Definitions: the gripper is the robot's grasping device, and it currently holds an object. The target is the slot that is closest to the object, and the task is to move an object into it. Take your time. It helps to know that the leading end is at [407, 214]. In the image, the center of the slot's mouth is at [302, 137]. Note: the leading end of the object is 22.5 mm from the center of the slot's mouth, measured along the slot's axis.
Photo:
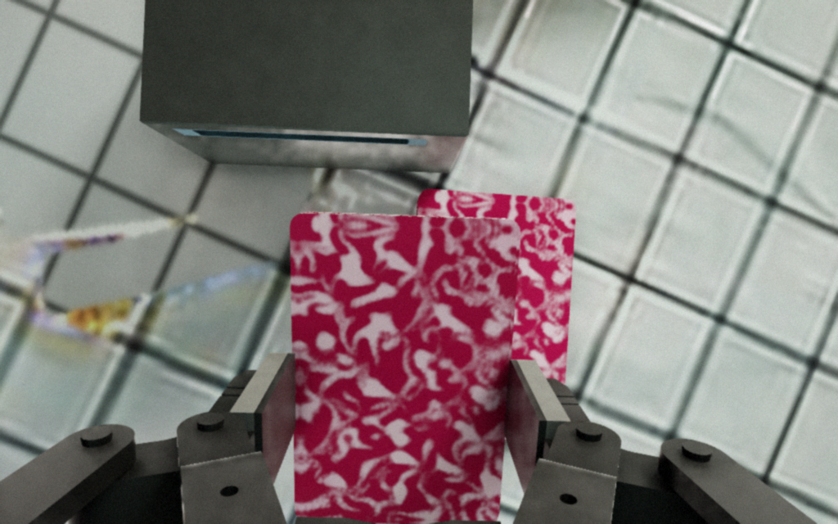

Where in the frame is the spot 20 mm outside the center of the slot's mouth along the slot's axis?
[300, 207]
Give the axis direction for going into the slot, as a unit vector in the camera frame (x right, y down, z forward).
[0.04, -1.00, 0.02]
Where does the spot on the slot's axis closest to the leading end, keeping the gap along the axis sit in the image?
[299, 216]
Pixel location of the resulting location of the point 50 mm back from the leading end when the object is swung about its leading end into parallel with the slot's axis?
[400, 412]
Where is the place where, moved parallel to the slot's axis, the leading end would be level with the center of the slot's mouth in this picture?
[410, 126]
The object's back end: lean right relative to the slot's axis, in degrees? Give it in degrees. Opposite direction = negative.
1
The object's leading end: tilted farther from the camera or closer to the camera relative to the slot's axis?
Closer
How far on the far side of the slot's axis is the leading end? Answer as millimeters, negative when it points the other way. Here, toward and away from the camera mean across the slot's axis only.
-19.9
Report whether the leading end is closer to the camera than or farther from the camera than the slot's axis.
Closer
